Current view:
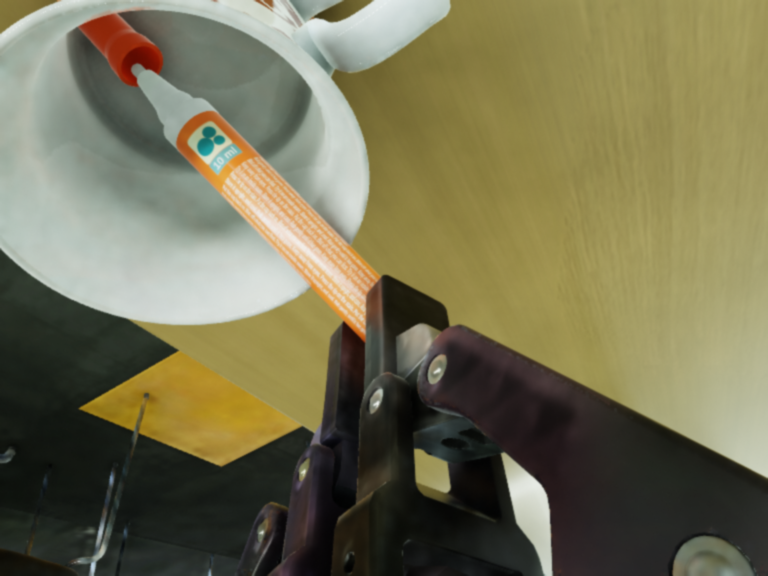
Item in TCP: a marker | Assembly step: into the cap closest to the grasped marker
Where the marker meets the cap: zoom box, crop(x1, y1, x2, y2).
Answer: crop(60, 10, 200, 150)
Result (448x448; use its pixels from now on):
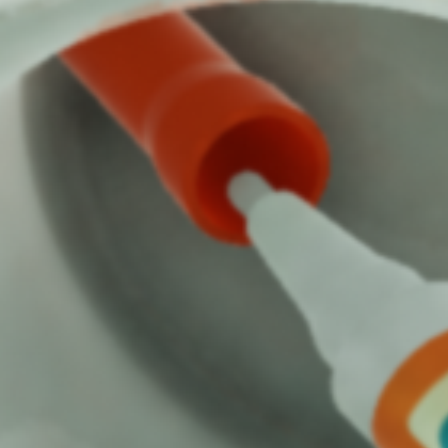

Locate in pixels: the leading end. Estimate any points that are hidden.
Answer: (240, 183)

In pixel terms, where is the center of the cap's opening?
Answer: (259, 177)

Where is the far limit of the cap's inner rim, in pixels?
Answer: (295, 215)

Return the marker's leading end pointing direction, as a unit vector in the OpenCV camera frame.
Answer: [-0.70, -0.70, 0.12]

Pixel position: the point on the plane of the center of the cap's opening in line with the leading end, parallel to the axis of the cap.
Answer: (230, 173)

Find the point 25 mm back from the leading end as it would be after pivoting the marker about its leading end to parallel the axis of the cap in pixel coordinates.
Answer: (401, 348)

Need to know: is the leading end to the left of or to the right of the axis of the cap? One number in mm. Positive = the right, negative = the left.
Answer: -1.7

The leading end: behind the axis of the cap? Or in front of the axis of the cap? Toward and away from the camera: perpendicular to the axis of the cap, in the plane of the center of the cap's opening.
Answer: in front

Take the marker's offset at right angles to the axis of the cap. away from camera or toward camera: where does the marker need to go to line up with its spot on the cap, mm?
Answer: away from camera, 2.5 mm

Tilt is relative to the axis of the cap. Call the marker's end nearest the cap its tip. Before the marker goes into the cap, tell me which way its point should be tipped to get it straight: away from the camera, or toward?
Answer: Away

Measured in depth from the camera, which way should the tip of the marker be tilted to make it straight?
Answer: Away from the camera

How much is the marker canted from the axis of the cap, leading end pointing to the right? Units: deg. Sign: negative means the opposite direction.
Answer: 0
